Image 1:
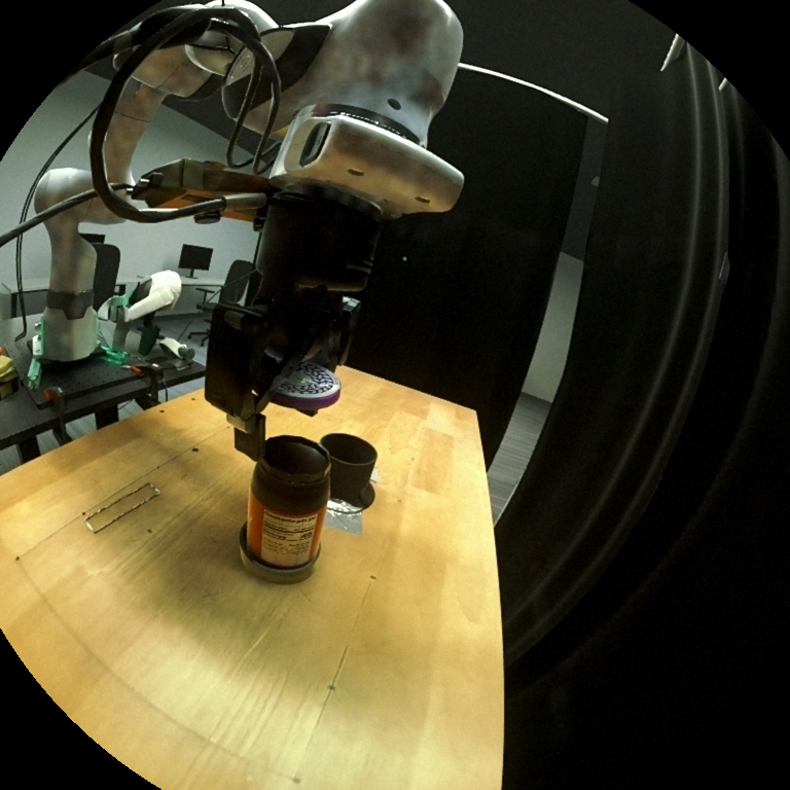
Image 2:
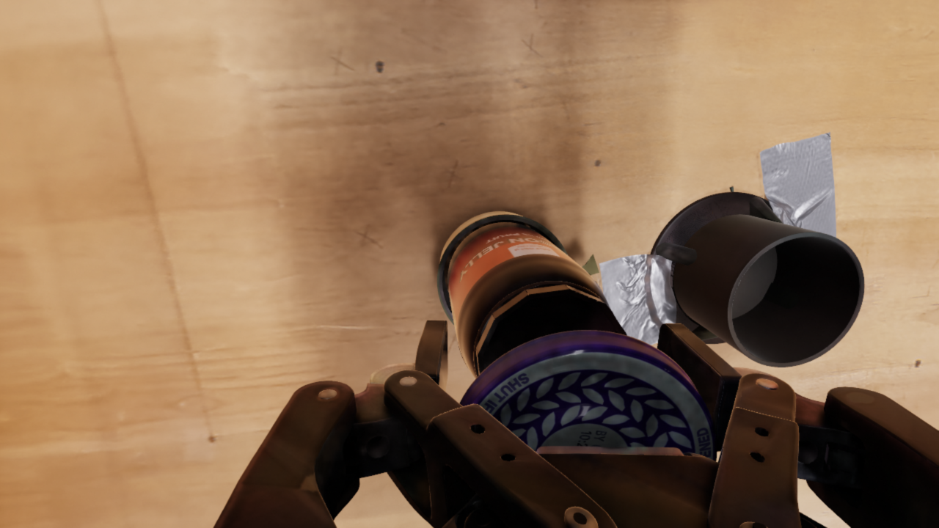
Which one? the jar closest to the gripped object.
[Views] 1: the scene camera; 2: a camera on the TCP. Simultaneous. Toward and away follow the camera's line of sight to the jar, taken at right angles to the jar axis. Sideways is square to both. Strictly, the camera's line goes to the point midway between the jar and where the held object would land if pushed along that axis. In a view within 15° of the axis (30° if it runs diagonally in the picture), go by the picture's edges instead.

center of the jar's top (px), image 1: (295, 453)
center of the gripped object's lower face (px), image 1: (295, 385)
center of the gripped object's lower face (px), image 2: (577, 446)
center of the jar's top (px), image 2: (554, 363)
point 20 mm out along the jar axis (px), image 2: (570, 388)
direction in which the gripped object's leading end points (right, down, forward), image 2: [0.00, -0.28, 0.96]
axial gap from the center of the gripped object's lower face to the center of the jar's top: 59.8 mm
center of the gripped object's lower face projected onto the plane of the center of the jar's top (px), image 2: (528, 351)
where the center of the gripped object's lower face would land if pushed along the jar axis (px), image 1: (283, 455)
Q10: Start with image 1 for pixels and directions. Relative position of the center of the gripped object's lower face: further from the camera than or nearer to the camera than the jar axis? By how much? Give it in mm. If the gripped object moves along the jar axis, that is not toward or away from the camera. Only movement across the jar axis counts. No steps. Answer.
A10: nearer, 6.8 mm
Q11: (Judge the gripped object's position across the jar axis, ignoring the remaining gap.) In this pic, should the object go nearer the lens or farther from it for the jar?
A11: Farther
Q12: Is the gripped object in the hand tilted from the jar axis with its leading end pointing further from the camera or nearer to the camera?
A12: further
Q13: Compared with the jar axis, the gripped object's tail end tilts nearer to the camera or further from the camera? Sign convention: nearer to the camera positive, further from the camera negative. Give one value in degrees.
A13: 6
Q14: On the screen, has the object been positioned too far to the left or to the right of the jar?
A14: It has been positioned too far to the left.
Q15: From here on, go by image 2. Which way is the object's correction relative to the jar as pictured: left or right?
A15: Right
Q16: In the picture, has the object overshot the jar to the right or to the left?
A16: It has overshot to the left.
